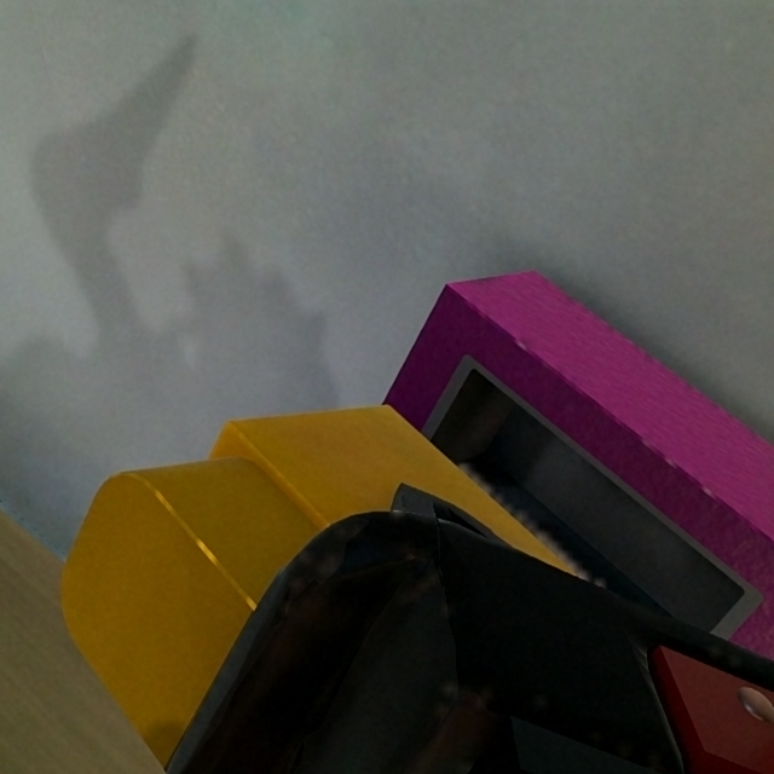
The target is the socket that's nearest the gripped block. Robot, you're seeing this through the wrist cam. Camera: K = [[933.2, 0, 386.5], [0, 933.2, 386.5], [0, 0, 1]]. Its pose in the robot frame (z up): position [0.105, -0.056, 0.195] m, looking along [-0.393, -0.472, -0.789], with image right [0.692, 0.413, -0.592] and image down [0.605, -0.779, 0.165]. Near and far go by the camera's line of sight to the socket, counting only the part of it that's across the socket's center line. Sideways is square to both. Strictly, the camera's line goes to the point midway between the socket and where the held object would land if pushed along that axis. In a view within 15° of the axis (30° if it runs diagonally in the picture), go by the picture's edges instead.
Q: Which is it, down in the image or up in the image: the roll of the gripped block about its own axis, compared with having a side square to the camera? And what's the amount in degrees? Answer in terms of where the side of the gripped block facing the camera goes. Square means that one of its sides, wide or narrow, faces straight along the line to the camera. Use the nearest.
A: 28° up
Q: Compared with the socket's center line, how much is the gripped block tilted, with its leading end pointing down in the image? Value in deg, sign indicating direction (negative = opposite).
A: 6
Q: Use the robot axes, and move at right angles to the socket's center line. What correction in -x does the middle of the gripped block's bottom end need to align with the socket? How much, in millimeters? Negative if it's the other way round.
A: 1
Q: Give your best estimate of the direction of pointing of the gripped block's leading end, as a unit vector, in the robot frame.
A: [0.07, -0.10, -0.99]
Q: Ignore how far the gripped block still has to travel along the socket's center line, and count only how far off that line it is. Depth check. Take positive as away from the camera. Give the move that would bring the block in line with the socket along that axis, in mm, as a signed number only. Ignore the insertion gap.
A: +1
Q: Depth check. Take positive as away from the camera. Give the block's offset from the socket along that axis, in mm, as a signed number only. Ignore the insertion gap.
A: -1
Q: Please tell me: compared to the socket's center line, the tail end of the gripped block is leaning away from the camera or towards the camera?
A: Towards
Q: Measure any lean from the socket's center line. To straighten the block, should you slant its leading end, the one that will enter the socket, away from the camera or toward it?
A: toward
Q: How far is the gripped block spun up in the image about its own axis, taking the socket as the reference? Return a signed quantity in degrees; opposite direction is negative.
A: 1
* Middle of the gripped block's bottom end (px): [469, 590]
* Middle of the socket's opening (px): [555, 534]
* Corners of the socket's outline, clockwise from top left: [472, 366], [746, 591], [642, 710], [402, 488]
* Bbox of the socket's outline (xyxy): [402, 366, 746, 710]
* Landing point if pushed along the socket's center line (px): [559, 533]
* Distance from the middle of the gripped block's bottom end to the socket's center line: 1 mm
